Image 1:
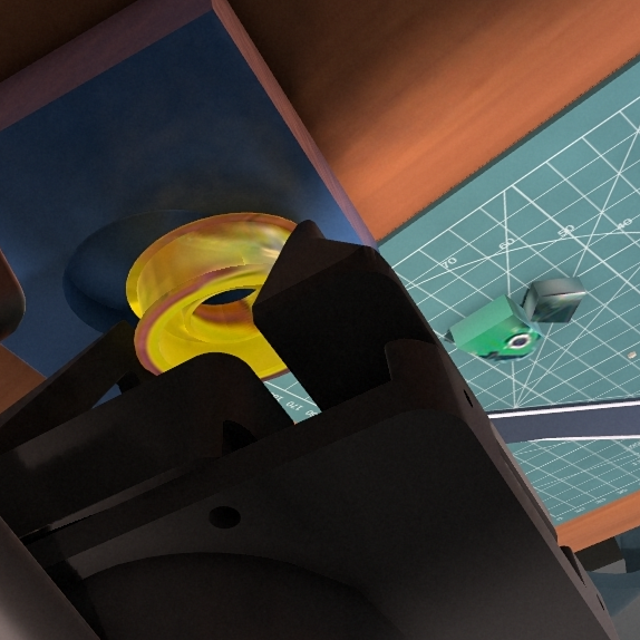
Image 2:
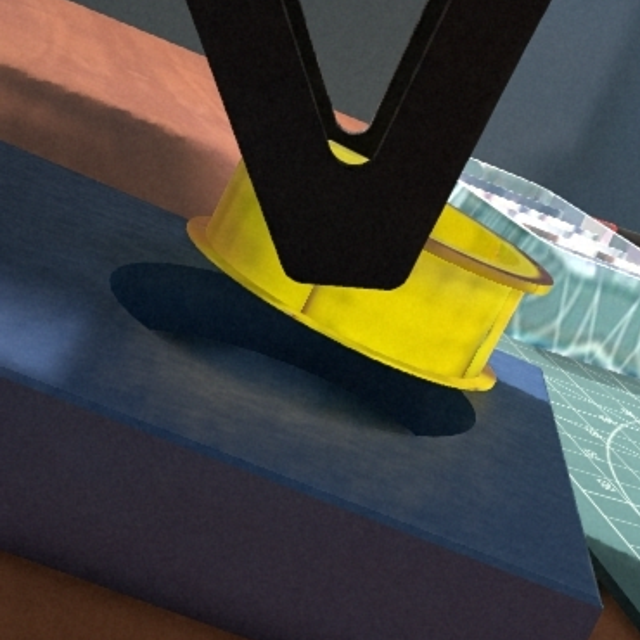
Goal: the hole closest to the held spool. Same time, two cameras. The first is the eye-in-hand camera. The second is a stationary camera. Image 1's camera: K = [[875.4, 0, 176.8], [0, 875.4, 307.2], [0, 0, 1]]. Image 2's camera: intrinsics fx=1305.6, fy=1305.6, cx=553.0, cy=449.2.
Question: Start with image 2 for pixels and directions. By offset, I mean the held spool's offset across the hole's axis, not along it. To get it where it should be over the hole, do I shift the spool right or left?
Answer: left

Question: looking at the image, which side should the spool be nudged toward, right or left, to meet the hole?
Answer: left

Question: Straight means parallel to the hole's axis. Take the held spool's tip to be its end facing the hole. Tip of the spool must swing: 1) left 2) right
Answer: 2

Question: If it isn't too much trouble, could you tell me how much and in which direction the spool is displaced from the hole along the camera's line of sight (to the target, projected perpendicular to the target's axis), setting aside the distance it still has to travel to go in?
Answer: 14.8 mm away from the camera
